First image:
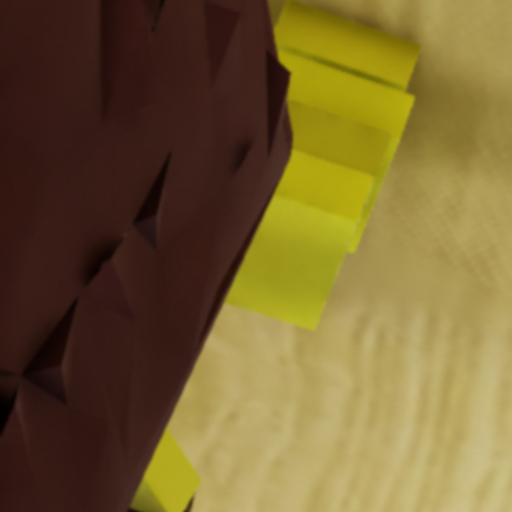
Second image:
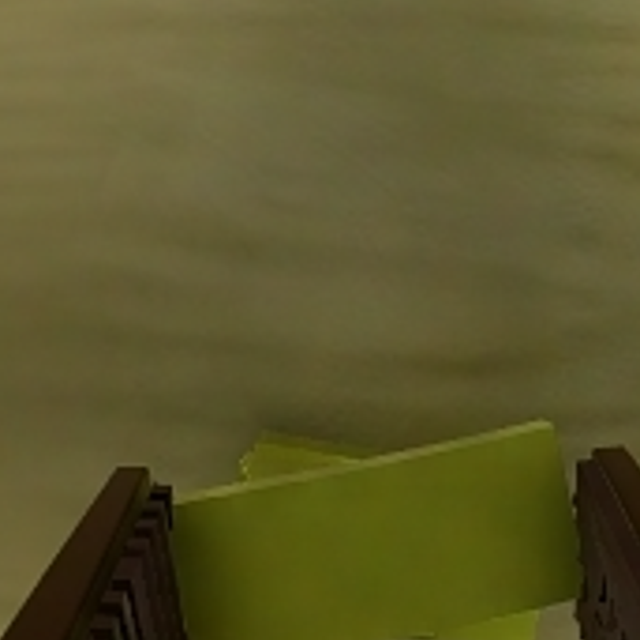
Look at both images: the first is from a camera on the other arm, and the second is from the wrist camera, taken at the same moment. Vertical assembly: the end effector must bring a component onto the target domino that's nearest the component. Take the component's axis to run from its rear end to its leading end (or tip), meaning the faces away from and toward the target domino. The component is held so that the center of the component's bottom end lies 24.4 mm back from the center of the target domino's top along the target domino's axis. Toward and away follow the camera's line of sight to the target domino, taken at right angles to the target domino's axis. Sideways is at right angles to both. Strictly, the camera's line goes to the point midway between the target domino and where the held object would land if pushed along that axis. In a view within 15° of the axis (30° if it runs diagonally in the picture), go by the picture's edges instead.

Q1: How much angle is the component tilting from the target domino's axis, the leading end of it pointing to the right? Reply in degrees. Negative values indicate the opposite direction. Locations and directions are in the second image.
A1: 0
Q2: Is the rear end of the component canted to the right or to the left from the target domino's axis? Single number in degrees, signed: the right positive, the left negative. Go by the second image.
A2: 0
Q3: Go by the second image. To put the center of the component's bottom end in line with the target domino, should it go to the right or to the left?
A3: right
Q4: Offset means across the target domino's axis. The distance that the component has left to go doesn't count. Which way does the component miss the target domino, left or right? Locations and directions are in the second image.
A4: left
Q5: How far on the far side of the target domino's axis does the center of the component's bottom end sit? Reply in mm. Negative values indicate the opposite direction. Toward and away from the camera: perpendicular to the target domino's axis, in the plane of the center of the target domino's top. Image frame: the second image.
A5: -15.4
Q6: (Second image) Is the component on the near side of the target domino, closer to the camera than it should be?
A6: Yes
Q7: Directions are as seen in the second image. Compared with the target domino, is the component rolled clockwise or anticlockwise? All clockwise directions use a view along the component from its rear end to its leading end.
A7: anticlockwise
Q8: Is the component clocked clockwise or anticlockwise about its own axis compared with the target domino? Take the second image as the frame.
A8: anticlockwise
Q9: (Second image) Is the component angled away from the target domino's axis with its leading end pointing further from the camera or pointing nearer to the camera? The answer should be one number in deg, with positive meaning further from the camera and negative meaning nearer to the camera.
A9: +9
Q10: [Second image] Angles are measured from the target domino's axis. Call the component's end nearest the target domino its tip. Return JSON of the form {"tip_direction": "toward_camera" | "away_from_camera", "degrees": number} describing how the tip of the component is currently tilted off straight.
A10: {"tip_direction": "away_from_camera", "degrees": 9}
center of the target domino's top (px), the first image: [267, 258]
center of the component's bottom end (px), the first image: [97, 392]
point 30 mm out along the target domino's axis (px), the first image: [191, 454]
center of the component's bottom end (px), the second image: [373, 543]
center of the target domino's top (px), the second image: [390, 576]
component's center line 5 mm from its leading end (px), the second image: [373, 553]
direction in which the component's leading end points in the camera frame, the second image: [-0.11, 0.15, 0.98]
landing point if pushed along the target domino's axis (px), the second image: [377, 477]
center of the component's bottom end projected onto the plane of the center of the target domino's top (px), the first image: [162, 236]
